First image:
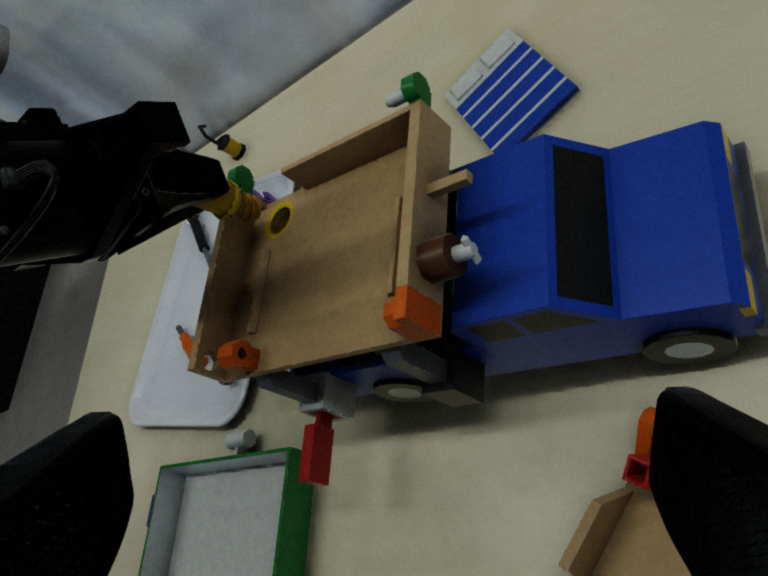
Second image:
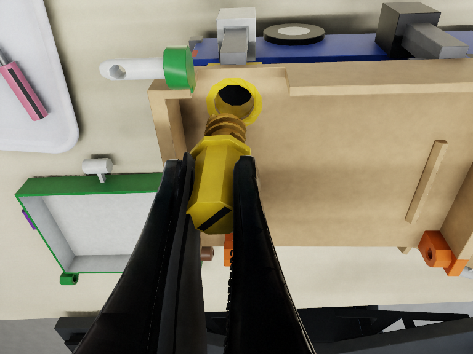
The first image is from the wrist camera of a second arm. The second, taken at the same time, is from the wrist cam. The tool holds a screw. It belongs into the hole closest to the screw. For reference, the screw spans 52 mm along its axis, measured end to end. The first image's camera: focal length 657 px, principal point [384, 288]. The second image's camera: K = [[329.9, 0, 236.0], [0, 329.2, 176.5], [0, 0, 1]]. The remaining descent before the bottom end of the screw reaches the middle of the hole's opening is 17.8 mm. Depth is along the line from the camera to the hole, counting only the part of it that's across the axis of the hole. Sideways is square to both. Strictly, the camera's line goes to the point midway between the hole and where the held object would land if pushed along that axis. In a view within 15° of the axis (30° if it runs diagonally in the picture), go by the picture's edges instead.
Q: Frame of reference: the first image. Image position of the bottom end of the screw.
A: [255, 211]

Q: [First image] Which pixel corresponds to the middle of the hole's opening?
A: [279, 219]

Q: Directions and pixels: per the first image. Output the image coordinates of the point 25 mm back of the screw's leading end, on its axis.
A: [222, 198]

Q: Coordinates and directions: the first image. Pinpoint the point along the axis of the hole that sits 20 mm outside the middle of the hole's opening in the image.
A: [255, 206]

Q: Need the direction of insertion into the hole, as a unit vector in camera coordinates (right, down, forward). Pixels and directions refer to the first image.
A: [0.64, 0.37, 0.67]

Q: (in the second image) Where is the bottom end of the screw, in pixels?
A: [226, 125]

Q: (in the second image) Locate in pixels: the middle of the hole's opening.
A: [234, 104]

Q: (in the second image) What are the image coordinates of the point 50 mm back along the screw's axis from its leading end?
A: [214, 214]

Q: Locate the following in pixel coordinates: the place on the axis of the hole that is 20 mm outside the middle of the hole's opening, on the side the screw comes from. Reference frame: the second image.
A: [232, 124]

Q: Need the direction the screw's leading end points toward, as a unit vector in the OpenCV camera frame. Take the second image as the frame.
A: [0.06, -0.73, 0.68]

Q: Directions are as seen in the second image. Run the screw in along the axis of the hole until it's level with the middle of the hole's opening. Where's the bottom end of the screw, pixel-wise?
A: [228, 107]

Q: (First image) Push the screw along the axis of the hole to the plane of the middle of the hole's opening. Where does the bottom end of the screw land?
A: [276, 223]

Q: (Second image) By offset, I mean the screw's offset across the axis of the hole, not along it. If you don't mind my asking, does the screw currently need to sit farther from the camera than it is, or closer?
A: closer

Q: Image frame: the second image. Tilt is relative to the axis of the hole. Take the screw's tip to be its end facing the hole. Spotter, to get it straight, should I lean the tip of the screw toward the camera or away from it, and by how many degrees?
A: Away from the camera, 9°

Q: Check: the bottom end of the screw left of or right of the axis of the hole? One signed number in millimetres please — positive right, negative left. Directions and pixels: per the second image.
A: -2.4

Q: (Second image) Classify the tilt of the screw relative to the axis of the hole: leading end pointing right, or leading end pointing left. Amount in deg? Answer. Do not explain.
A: right, 1 degree
